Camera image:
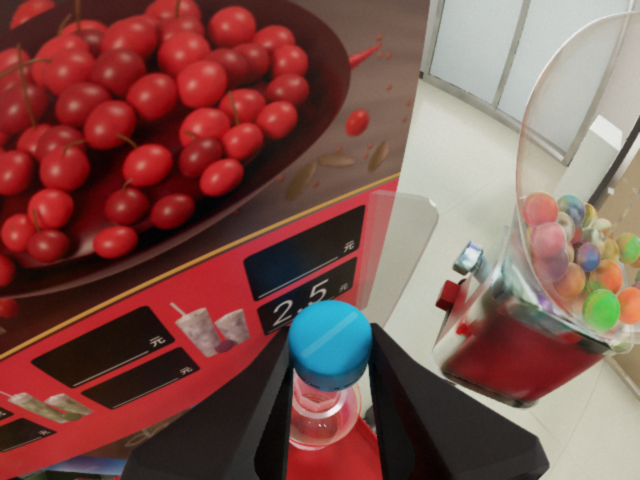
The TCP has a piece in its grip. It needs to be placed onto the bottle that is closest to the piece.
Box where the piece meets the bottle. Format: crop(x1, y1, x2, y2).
crop(290, 300, 430, 440)
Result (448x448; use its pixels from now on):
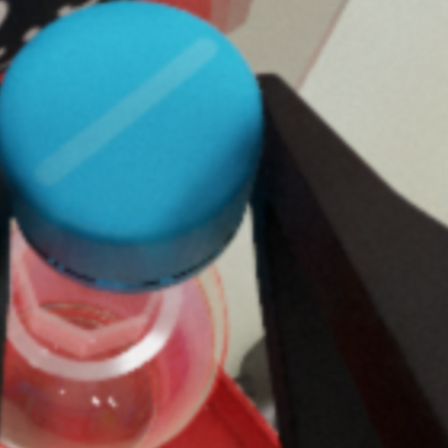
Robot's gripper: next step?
Tilt the piece's top 5 degrees right, pivoting on its bottom. Shift the piece 3 mm left and 3 mm down in the image. Then guide it straight on.
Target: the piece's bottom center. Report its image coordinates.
[128, 179]
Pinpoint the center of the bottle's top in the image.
[93, 263]
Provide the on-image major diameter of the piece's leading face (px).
241 px
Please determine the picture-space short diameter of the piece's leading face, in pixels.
219 px
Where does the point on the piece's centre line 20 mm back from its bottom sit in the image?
[129, 111]
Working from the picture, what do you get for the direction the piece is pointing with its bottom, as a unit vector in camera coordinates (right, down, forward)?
[0.03, 0.68, 0.74]
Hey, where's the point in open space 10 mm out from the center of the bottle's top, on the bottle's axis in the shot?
[97, 246]
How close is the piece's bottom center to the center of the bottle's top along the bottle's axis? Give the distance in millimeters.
Hard to tell from nearly end-on: about 23 to 39 mm. A look from the side would settle it.
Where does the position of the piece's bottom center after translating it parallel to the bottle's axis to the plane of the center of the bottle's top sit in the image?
[111, 245]
